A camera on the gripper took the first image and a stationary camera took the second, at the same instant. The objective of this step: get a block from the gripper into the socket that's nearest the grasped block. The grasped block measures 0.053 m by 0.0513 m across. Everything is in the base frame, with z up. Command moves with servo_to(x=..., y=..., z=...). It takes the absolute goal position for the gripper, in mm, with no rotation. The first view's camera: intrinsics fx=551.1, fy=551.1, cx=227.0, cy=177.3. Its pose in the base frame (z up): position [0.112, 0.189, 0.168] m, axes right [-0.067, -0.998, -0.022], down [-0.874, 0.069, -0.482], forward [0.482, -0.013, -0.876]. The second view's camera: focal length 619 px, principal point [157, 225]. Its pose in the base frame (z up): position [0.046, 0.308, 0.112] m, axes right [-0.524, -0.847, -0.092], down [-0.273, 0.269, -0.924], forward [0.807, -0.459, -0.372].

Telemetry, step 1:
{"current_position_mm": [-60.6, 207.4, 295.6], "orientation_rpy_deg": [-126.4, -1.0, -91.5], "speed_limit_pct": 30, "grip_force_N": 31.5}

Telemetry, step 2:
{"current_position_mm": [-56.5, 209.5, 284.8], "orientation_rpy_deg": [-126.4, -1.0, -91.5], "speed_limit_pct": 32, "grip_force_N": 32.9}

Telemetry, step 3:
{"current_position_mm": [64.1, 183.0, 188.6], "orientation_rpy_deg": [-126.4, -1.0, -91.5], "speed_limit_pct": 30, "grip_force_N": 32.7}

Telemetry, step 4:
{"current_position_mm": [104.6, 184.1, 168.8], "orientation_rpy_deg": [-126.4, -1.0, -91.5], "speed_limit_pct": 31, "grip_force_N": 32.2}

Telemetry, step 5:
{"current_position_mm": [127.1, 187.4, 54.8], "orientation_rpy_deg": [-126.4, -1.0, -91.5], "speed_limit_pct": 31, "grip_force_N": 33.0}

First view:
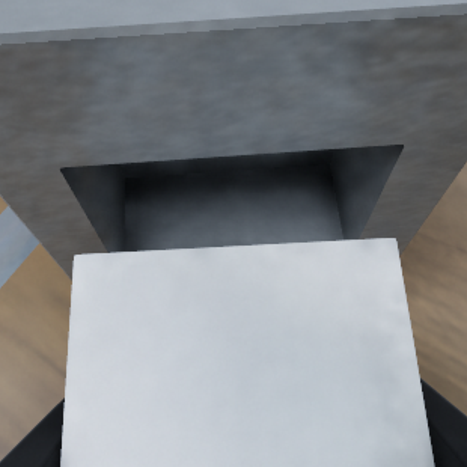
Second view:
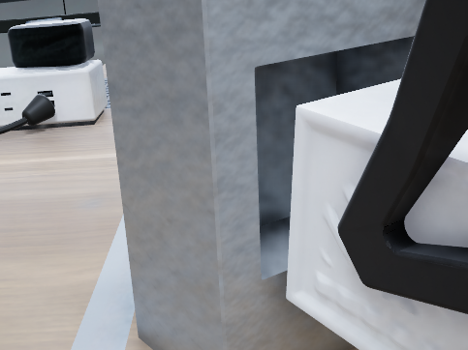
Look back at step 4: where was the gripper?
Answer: [104.6, 184.1, 168.8]

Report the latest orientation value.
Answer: [-126.4, -1.0, -91.5]

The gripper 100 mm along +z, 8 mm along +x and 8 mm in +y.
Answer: servo_to(x=135.1, y=195.4, z=154.8)
